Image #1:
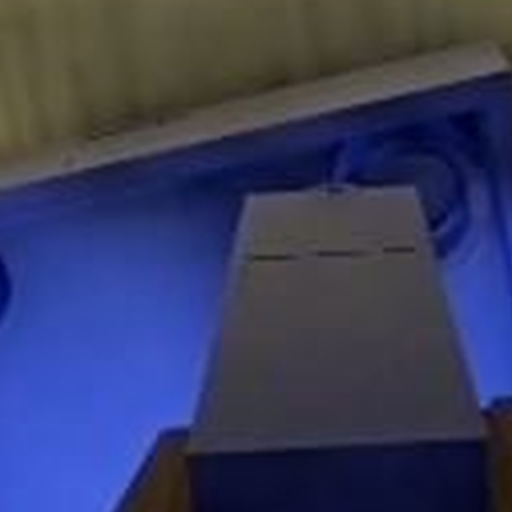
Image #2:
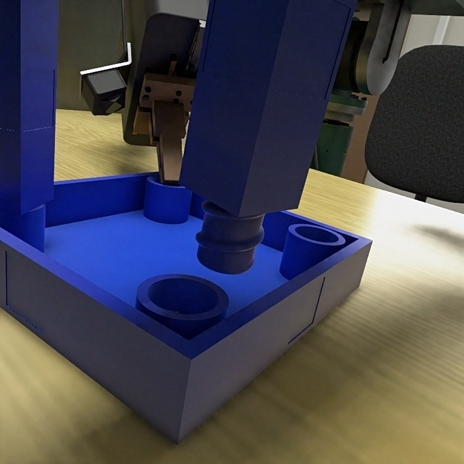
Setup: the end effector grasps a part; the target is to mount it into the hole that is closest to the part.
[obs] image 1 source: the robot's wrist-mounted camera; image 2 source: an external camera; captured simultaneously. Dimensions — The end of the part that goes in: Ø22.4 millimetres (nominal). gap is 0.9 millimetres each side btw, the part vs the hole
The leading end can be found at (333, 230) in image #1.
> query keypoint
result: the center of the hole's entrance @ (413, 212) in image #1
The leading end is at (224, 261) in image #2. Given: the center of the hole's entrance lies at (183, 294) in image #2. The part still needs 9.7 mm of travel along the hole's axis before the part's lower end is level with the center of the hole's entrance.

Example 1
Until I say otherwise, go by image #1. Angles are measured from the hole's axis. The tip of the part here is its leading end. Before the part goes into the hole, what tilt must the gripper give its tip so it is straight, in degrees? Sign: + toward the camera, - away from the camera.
+3°

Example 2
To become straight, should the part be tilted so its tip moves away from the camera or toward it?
It should be tilted so its tip moves toward the camera.

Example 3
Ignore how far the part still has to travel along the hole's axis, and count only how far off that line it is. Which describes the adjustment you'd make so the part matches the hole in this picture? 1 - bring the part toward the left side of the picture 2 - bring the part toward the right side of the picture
2

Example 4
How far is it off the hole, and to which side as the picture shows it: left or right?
16 mm to the left
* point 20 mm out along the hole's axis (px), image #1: (421, 246)
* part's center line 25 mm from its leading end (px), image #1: (334, 269)
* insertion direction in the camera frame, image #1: [-0.03, -0.47, 0.88]
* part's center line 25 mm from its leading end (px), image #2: (239, 196)
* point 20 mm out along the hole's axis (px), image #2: (191, 240)
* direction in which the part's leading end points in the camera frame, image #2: [-0.21, 0.91, 0.37]
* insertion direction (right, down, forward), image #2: [-0.17, 0.93, 0.33]
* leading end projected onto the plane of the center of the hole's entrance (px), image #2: (220, 285)
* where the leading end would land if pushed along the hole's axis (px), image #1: (333, 214)
